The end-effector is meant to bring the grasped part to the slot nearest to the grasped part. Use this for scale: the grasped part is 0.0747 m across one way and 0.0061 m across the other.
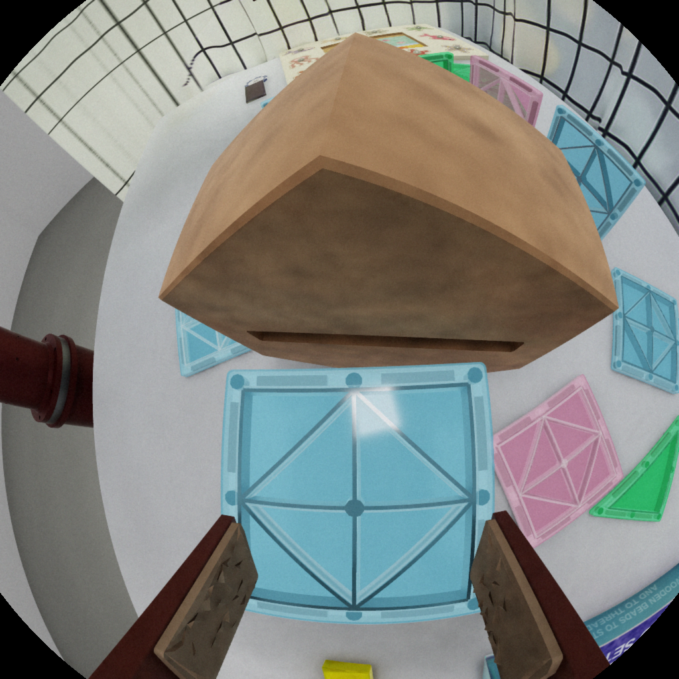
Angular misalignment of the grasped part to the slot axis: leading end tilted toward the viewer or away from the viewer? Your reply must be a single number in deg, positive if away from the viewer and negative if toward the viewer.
5
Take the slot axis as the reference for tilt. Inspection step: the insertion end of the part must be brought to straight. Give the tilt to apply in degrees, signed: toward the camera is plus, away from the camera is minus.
5°
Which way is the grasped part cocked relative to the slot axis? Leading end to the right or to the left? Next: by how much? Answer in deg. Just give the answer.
left, 6°
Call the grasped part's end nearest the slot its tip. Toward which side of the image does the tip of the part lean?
Left
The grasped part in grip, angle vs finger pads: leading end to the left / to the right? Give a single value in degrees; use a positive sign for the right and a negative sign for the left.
0
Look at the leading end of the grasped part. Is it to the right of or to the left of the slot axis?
left
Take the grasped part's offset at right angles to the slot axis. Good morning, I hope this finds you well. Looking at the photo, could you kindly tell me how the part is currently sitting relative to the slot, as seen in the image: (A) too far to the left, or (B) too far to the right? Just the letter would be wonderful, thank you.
A
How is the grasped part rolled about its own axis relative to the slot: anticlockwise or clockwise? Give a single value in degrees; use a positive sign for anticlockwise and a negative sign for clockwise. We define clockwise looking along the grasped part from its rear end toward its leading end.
-6
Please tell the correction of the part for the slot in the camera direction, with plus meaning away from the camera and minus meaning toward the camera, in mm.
-1.9 mm
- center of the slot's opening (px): (380, 341)
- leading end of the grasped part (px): (354, 369)
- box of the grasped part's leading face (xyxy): [228, 361, 483, 373]
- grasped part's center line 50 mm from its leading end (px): (355, 548)
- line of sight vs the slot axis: 74°
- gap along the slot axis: 8.2 mm
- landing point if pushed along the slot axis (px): (356, 341)
